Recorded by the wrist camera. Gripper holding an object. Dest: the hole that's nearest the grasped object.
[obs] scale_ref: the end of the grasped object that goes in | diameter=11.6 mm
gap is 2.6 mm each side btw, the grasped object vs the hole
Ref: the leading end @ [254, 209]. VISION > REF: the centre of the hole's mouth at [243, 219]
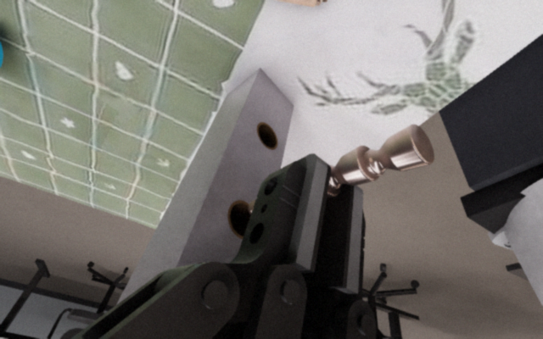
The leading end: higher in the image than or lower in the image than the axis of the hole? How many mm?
3 mm higher

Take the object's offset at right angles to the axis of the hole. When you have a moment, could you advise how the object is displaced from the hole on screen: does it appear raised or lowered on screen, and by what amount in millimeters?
Raised, 3 mm

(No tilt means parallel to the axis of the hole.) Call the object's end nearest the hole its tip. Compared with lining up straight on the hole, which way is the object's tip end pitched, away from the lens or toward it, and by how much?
Away from the lens, 12°

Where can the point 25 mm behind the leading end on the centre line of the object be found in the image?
[288, 195]

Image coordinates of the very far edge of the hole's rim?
[254, 215]

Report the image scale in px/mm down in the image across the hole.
2.0

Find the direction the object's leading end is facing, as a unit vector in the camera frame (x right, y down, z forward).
[-0.60, 0.33, 0.73]

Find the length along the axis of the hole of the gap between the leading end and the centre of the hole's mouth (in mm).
9

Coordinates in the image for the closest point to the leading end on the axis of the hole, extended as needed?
[256, 214]

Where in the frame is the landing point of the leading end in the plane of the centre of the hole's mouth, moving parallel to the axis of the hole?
[241, 214]
